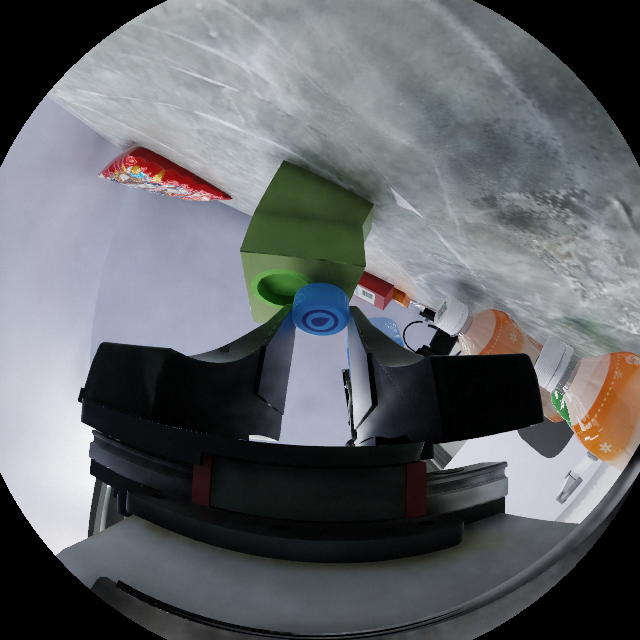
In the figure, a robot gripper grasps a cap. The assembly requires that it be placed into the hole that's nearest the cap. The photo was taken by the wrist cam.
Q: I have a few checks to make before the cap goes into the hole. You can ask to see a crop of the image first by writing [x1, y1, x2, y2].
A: [180, 190, 410, 420]
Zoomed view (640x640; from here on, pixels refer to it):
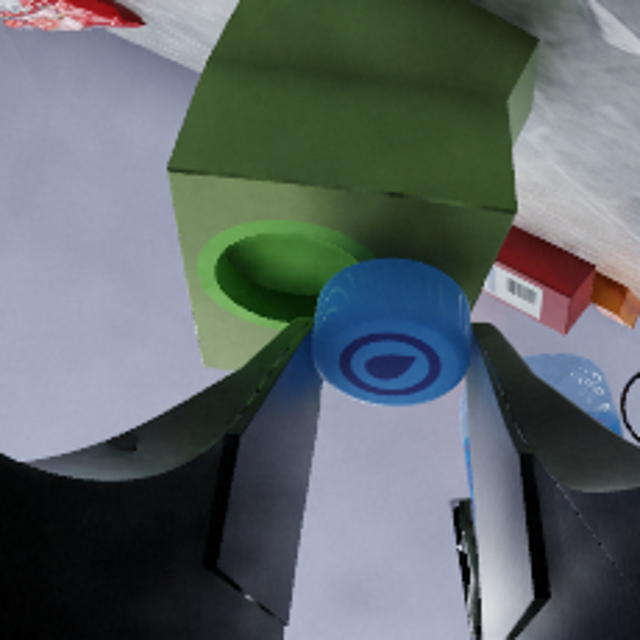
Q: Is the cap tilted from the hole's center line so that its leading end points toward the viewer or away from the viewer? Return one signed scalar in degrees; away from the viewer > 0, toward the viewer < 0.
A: +10
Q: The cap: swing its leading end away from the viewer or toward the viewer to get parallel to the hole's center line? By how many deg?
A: toward, 10°
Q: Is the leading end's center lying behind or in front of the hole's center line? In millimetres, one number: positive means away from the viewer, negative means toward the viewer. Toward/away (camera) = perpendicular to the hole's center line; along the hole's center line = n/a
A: +0.7
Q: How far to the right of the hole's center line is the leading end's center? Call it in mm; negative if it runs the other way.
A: +22.6
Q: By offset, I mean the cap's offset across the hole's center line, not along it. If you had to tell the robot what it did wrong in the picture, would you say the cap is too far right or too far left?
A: I'd say it's too far right.
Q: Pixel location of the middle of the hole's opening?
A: (291, 282)
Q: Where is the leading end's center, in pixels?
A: (393, 314)
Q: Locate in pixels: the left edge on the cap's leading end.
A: (317, 305)
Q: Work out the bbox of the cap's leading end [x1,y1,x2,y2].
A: [317, 258, 470, 362]
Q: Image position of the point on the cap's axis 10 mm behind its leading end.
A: (391, 350)
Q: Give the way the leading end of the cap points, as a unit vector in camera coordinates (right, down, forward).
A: [0.05, -0.78, 0.62]
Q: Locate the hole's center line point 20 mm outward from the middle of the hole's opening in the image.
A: (279, 363)
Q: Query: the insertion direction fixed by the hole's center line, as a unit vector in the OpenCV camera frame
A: [0.05, -0.88, 0.48]
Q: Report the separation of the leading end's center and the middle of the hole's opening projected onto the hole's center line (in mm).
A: 5.1 mm
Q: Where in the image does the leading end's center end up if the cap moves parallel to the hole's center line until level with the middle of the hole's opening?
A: (394, 295)
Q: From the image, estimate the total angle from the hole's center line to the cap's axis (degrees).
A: 10°
